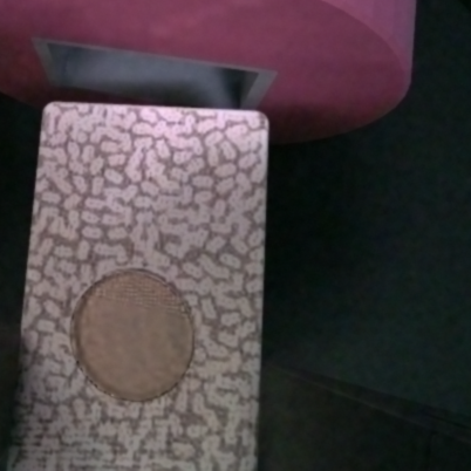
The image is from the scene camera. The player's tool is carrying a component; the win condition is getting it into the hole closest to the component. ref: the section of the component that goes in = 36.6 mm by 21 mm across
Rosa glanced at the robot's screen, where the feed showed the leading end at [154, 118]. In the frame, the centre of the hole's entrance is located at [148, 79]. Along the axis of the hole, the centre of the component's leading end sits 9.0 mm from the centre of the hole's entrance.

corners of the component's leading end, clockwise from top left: [44, 98], [270, 110], [251, 136], [65, 124]
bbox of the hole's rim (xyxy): [46, 42, 260, 112]
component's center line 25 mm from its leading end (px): [143, 259]
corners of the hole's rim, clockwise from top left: [46, 42], [260, 72], [238, 112], [60, 84]
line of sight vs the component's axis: 77°
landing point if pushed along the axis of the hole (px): [162, 72]
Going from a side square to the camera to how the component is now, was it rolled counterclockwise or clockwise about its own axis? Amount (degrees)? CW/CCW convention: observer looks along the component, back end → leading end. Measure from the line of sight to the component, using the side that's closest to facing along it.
2° counterclockwise
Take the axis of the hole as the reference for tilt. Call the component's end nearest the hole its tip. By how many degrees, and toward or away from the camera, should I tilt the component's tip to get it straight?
5 degrees, away from the camera.
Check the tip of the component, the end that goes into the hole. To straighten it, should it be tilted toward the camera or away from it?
Away from it
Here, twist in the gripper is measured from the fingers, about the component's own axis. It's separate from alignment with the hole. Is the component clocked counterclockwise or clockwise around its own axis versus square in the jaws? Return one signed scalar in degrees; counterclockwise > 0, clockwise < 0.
1
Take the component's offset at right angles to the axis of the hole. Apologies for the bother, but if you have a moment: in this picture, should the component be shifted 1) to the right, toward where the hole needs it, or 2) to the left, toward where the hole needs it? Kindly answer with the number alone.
2
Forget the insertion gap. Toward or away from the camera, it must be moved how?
Away from the camera
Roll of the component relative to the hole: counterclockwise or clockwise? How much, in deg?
3° counterclockwise
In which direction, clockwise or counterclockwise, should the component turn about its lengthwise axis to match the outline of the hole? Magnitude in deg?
3° clockwise
